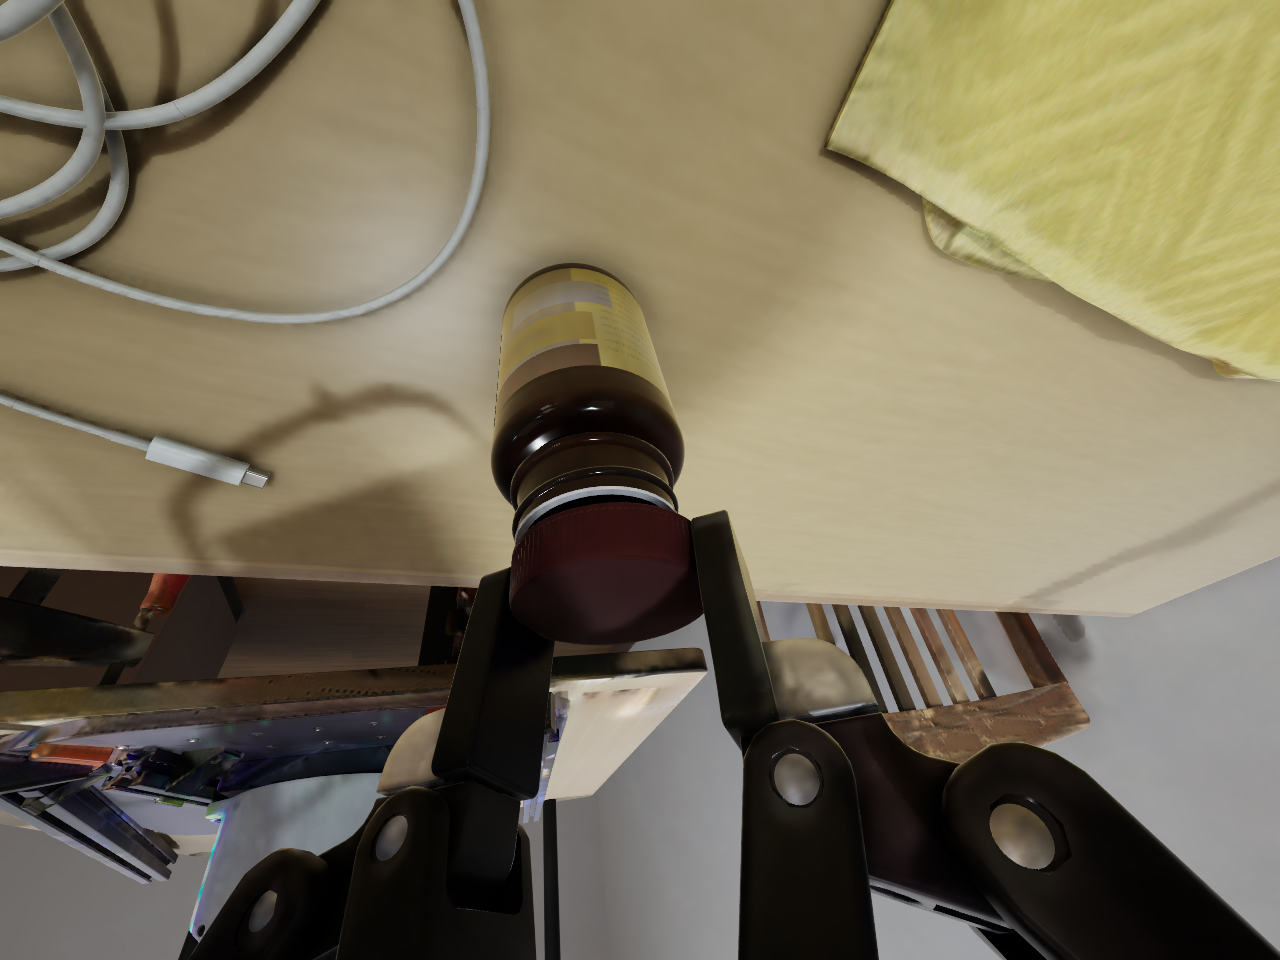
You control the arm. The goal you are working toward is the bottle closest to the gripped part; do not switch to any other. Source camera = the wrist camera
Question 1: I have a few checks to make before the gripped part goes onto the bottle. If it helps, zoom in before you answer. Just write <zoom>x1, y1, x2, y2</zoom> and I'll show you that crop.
<zoom>480, 390, 800, 710</zoom>
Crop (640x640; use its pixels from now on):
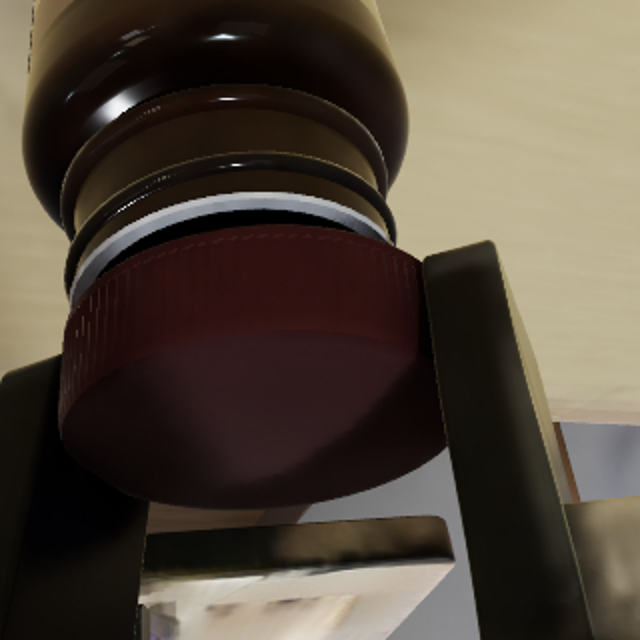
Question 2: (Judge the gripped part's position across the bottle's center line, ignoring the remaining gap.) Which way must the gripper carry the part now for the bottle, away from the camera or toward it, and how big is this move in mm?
Toward the camera, 3 mm.
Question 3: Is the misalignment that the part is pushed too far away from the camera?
Yes
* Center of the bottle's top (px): (240, 304)
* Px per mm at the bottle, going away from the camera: 5.2
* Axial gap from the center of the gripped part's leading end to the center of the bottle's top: 3 mm
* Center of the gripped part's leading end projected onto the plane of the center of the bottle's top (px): (260, 317)
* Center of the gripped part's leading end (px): (263, 341)
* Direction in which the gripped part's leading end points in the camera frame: [-0.09, -0.76, 0.65]
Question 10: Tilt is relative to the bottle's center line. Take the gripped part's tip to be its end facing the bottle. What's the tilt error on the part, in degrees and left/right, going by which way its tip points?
4° right
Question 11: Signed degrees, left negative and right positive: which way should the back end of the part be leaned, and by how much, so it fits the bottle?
+4°
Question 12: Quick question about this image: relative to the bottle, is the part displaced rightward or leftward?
It's displaced rightward.
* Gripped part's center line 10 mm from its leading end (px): (268, 429)
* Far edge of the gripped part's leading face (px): (273, 426)
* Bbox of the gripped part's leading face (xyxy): [64, 223, 453, 427]
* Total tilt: 4 degrees
